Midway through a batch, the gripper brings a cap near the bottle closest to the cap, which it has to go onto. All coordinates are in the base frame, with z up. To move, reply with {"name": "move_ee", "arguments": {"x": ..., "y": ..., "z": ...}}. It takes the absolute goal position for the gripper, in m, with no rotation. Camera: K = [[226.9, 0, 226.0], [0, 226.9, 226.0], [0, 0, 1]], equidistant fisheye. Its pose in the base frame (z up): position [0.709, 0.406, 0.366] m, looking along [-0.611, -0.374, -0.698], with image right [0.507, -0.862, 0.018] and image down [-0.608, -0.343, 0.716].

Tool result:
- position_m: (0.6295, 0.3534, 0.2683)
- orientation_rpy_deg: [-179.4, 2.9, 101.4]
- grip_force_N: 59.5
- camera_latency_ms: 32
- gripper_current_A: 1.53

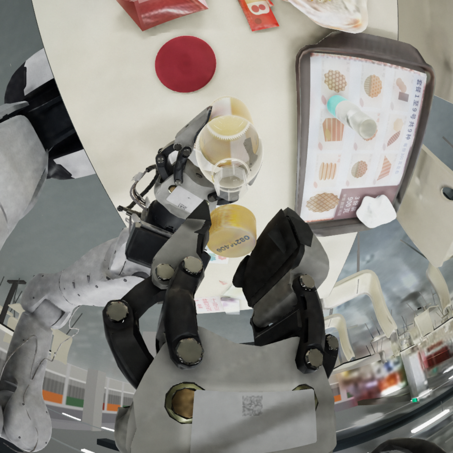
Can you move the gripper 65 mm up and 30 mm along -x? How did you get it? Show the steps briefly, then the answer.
Now at (0.6295, 0.3534, 0.2683)
Move by (-0.0300, 0.0000, 0.0650)
x: 0.6295 - 0.0300 = 0.5995
y: 0.3534 + 0.0000 = 0.3534
z: 0.2683 + 0.0650 = 0.3333
So: {"name": "move_ee", "arguments": {"x": 0.5995, "y": 0.3534, "z": 0.3333}}
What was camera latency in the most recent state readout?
32 ms
